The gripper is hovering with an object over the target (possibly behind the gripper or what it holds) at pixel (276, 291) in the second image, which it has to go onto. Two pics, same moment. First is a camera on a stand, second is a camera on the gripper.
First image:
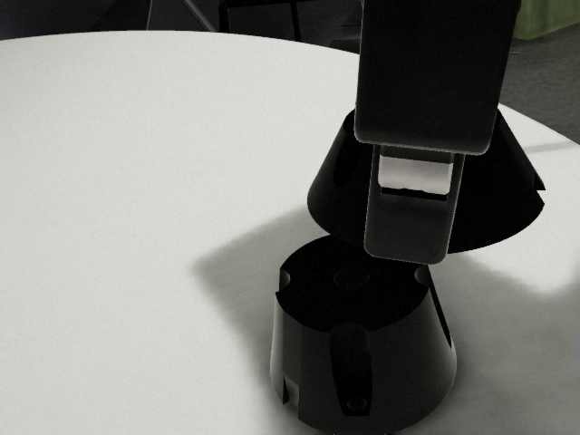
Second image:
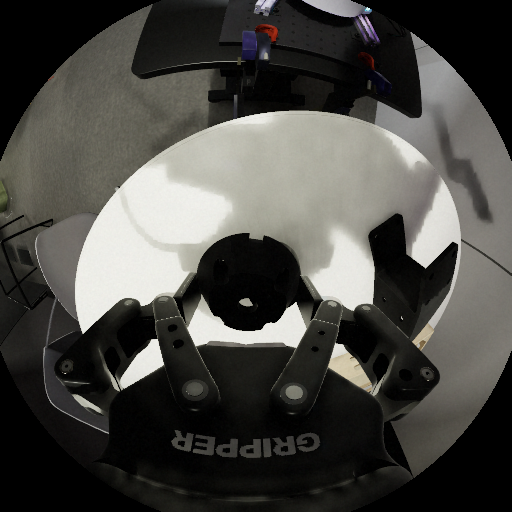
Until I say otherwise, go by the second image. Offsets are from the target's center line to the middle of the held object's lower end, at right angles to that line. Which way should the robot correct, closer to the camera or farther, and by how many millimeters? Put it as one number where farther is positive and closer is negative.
+26.4 mm
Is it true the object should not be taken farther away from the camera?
No
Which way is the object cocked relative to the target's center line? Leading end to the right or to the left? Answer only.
right
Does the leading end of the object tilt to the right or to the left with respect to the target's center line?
right
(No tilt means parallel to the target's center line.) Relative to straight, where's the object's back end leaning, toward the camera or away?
It's leaning toward the camera.
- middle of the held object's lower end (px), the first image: (422, 190)
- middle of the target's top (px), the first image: (351, 277)
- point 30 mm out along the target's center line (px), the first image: (341, 197)
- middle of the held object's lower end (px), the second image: (248, 282)
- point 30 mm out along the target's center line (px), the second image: (284, 316)
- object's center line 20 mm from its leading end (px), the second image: (247, 301)
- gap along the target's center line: 0.0149 m
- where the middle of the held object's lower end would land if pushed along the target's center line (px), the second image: (246, 271)
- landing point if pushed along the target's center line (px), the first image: (423, 228)
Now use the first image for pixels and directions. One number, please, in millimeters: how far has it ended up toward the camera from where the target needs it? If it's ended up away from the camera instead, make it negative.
-22.5 mm
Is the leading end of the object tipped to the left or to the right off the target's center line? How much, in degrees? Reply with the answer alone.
left, 1 degree
